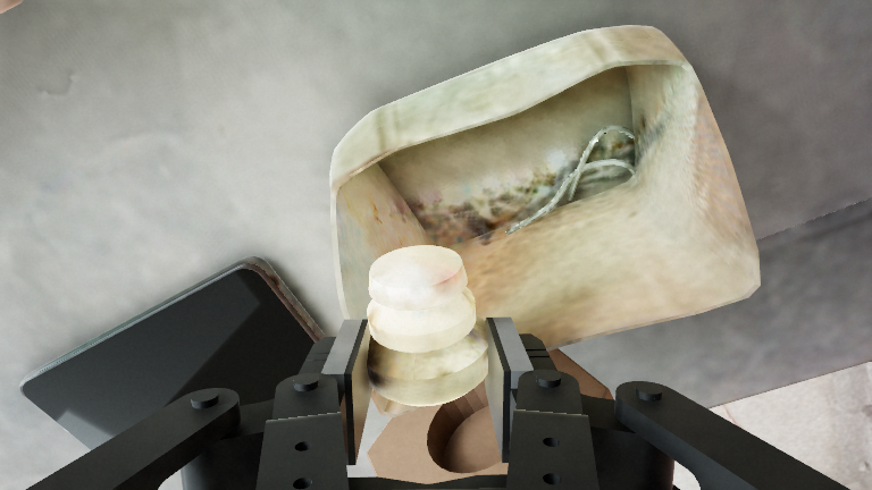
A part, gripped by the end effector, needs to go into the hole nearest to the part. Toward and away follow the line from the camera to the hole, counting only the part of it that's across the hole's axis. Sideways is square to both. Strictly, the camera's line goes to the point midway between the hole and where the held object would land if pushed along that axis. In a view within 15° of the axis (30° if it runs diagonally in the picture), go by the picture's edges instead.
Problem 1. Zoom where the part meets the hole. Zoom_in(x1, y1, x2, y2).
zoom_in(300, 110, 680, 490)
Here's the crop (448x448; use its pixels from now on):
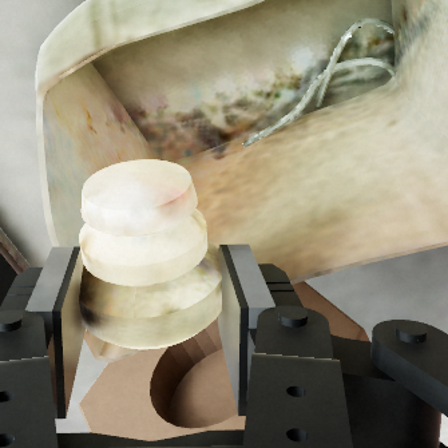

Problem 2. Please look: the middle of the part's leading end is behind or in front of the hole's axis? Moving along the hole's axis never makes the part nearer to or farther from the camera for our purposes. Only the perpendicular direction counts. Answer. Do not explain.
in front

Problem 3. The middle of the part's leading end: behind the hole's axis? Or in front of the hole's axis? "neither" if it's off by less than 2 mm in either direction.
in front

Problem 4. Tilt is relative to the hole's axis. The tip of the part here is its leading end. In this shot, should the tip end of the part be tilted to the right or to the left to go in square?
It should be tilted to the right.

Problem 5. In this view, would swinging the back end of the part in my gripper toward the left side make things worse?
No
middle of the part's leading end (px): (152, 310)
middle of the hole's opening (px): (210, 368)
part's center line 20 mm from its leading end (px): (143, 239)
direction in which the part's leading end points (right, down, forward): [0.10, 0.90, 0.42]
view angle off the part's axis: 52°
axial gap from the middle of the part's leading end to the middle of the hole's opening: 0.0448 m
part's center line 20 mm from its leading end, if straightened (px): (113, 250)
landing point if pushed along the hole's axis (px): (226, 424)
